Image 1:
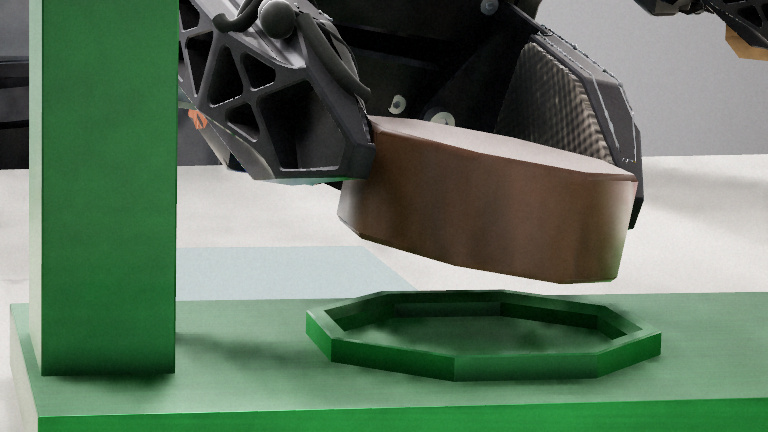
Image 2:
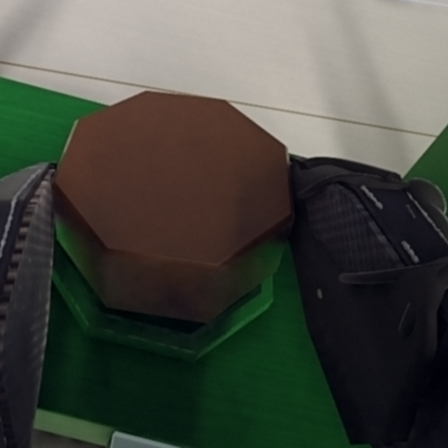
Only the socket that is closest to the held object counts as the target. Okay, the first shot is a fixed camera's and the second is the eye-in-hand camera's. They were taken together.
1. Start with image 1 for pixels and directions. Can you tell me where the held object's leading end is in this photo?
(474, 251)

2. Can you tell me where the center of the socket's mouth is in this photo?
(481, 319)

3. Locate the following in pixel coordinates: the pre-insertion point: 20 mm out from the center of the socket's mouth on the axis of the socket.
(485, 198)

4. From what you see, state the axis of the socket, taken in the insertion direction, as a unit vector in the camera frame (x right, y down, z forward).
[-0.02, 0.99, 0.15]

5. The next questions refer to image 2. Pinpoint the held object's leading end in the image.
(169, 221)

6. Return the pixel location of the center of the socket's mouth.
(161, 228)

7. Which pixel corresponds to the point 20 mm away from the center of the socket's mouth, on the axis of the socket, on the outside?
(182, 173)

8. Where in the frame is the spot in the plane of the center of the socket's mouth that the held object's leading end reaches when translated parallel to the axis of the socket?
(158, 248)

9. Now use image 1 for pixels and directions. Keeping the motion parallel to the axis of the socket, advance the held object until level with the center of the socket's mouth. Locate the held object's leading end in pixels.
(472, 313)

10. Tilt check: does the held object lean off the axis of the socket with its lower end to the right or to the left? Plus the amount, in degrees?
10.1° left

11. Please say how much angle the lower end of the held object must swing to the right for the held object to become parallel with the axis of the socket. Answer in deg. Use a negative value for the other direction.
10.1

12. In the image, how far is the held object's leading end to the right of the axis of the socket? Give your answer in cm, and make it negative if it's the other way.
-0.15

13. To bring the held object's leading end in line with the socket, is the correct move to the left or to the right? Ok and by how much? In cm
0.15 cm right

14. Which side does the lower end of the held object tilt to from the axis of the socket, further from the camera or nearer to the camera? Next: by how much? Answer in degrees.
1.9° nearer

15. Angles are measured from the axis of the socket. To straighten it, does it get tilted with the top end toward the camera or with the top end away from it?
Top toward

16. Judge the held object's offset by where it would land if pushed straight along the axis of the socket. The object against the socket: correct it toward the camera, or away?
toward the camera

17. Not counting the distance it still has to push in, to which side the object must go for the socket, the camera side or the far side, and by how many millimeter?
To the camera side, 5.4 mm.

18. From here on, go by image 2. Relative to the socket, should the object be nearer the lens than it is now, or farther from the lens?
Farther
